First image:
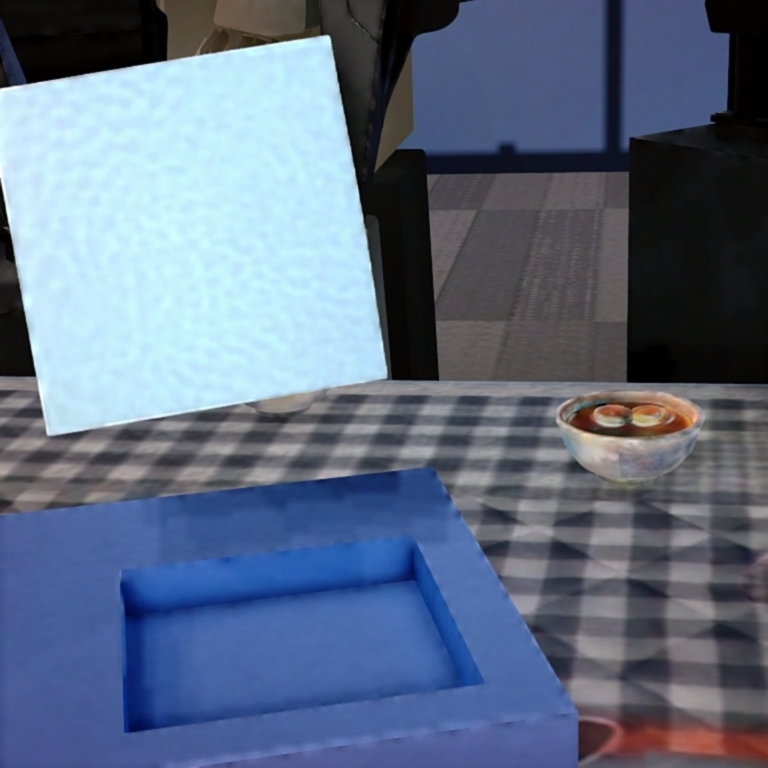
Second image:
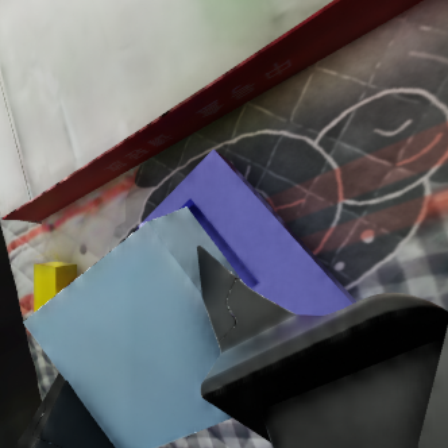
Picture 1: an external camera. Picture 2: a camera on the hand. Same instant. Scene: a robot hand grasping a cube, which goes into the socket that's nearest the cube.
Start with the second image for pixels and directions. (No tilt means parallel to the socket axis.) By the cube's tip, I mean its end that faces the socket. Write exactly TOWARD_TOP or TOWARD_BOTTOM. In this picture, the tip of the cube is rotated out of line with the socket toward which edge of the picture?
TOWARD_TOP
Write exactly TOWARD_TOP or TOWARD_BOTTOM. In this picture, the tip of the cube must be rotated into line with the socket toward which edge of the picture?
TOWARD_BOTTOM
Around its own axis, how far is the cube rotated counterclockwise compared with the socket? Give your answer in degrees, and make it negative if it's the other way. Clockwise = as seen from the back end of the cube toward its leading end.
-5
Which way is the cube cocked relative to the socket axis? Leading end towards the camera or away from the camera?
Away
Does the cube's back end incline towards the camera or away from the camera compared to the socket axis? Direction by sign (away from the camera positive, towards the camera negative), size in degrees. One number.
-10
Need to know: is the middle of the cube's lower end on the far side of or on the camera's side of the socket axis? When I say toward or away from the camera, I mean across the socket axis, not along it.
Camera's side
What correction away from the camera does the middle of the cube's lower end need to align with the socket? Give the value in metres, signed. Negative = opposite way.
0.0115
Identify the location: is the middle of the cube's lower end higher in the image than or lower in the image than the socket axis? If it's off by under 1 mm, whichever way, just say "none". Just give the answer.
Lower
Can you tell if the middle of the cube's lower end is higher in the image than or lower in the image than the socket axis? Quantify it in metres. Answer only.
Lower, 0.0105 m
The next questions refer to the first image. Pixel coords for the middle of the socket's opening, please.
(286, 621)
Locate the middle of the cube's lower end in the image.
(226, 395)
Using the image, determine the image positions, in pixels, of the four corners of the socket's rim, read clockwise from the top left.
(119, 570), (412, 535), (486, 683), (123, 733)
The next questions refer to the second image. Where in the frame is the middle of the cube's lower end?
(175, 293)
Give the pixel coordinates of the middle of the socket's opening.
(184, 270)
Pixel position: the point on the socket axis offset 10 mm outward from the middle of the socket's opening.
(177, 272)
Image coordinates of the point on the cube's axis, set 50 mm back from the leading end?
(143, 342)
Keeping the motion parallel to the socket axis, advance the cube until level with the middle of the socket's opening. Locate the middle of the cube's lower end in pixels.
(206, 281)
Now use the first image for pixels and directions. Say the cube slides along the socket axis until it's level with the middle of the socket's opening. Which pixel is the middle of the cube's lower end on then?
(243, 594)
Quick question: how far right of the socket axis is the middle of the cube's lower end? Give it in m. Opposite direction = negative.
-0.0080
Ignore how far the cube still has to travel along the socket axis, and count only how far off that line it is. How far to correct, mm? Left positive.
-8.0 mm
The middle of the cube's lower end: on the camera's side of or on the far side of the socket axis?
Far side
